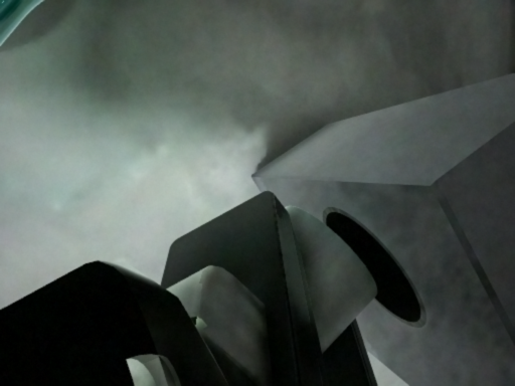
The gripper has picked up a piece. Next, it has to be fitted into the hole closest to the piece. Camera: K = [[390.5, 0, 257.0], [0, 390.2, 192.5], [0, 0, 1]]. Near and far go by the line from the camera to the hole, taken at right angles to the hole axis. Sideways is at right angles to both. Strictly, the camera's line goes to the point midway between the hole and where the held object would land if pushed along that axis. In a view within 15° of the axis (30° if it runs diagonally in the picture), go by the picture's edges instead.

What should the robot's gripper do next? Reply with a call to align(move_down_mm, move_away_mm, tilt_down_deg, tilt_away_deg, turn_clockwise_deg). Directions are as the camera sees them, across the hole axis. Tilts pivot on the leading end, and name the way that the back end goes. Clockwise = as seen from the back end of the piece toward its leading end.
align(6.6, 0.3, -8, 0, 0)
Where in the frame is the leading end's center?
(328, 250)
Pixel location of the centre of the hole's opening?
(368, 266)
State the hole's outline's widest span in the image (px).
139 px
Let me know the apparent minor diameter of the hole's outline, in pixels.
40 px
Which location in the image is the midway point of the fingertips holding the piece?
(262, 278)
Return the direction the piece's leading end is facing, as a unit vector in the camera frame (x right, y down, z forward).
[0.72, -0.65, 0.23]
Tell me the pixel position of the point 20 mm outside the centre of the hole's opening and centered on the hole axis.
(282, 333)
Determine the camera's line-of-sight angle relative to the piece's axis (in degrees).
75°
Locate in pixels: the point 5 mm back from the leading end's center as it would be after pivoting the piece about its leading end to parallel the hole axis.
(307, 266)
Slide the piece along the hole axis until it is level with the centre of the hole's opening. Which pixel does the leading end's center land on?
(346, 237)
